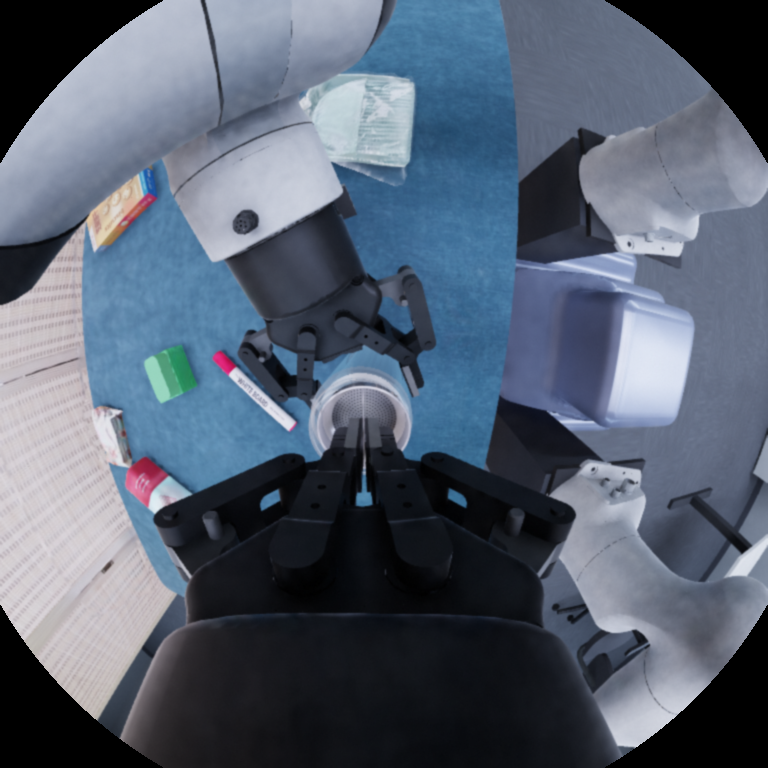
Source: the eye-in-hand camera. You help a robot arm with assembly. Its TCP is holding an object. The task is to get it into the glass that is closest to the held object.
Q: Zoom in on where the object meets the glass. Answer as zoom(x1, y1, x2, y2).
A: zoom(210, 290, 460, 540)
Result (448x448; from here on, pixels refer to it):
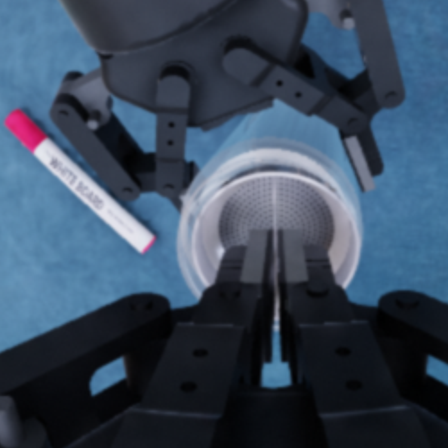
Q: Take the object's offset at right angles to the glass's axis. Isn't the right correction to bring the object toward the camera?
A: No
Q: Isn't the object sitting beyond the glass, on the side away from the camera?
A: No
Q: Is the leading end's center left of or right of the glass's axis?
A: right
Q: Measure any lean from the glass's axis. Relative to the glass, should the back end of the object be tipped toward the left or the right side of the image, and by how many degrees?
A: Toward the left side, 5 degrees
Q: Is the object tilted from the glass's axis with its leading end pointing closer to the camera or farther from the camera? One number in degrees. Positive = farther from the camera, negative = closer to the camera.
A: -3
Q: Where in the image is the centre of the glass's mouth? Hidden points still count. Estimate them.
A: (263, 256)
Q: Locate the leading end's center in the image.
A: (276, 230)
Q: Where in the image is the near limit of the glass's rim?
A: (283, 182)
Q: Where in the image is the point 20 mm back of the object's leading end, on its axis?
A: (275, 260)
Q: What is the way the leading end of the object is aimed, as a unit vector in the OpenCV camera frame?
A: [-0.04, -0.34, 0.94]
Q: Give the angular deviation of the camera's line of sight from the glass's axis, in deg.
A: 26
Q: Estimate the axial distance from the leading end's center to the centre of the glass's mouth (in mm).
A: 5.7
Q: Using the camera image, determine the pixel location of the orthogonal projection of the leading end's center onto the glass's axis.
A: (261, 264)
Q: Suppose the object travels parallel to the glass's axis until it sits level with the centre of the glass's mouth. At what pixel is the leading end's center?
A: (278, 223)
